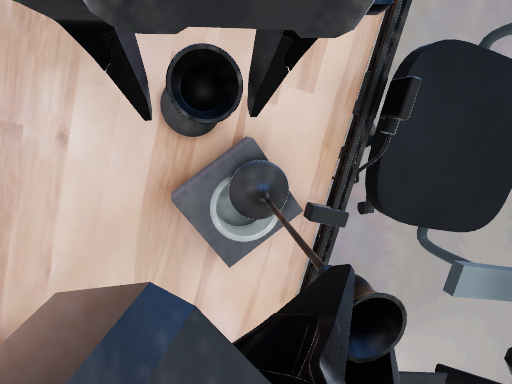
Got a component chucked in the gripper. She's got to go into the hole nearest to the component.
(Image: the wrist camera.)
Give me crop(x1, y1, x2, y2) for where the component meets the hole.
crop(190, 90, 380, 280)
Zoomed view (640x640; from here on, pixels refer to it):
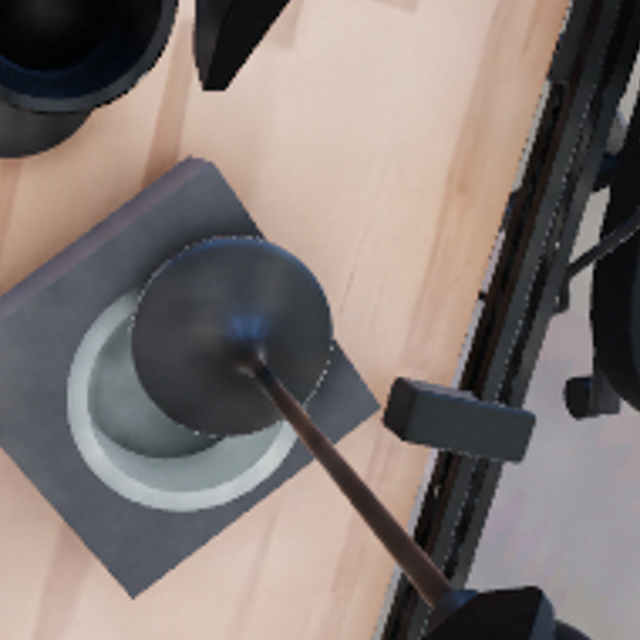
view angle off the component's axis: 19°
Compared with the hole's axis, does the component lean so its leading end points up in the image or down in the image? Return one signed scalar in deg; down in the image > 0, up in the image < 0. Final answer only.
-1
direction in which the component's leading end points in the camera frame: [-0.19, -0.25, 0.95]
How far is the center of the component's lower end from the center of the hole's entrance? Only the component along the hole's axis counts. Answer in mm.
Hard to tell at this size: about 0 to 25 mm. A closer look would settle it.
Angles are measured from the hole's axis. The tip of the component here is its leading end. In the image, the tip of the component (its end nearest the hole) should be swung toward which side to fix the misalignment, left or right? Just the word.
left
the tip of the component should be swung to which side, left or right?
left
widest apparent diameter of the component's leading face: 204 px
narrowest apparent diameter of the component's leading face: 193 px
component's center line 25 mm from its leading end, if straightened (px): (250,354)
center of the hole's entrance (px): (191,395)
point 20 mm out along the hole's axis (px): (203,412)
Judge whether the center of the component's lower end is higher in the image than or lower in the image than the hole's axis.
higher
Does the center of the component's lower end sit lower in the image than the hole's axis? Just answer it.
no
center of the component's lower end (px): (231,337)
